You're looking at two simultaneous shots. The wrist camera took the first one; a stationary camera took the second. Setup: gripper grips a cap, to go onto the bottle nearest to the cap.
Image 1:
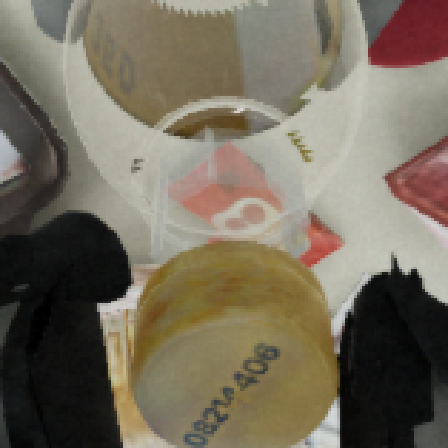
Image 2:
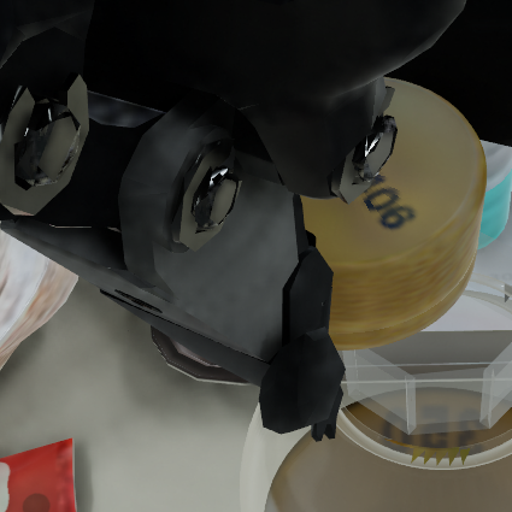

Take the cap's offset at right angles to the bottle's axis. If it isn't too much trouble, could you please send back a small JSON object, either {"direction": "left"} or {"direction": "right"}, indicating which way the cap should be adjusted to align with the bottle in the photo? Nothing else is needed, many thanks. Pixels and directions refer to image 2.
{"direction": "right"}
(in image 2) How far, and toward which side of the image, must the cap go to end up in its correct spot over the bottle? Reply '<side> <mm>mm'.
right 10mm
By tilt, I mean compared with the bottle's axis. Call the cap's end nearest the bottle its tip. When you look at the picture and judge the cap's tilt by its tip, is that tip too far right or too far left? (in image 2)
The tip is too far left.
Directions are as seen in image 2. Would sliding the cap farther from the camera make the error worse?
Yes
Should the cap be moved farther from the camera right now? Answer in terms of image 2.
No
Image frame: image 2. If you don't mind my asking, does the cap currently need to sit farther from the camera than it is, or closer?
closer
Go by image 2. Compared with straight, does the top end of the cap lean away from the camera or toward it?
toward
